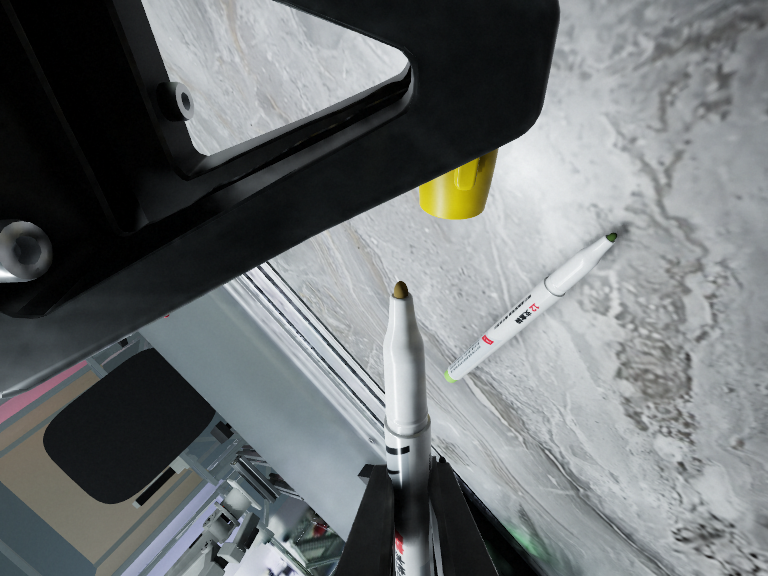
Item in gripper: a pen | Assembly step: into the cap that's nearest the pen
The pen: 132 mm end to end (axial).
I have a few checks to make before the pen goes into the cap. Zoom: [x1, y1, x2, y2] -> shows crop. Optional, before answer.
[250, 150, 560, 460]
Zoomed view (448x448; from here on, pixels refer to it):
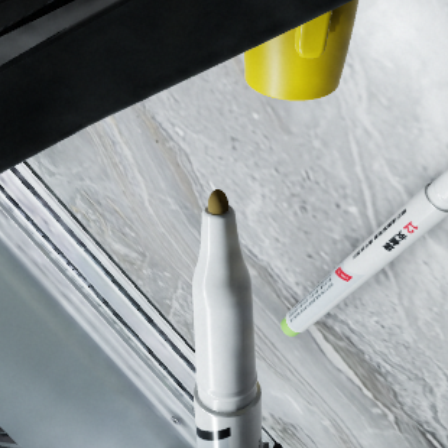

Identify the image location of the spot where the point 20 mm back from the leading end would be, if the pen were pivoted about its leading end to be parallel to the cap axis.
[214, 298]

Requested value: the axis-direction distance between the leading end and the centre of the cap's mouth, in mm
12 mm

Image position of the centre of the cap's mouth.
[291, 78]

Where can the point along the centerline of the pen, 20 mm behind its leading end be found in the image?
[223, 322]

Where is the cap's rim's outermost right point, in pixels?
[333, 80]

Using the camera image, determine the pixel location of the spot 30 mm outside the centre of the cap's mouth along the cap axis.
[271, 260]

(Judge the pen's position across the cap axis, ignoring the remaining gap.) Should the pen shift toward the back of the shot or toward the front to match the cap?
Toward the back

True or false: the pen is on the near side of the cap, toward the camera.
True

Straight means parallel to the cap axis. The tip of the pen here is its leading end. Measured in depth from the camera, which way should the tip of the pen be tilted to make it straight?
Toward the camera

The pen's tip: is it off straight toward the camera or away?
Away, by 13°.

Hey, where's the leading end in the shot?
[217, 189]

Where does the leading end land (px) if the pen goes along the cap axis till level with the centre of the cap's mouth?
[219, 102]

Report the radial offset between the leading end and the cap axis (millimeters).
10 mm
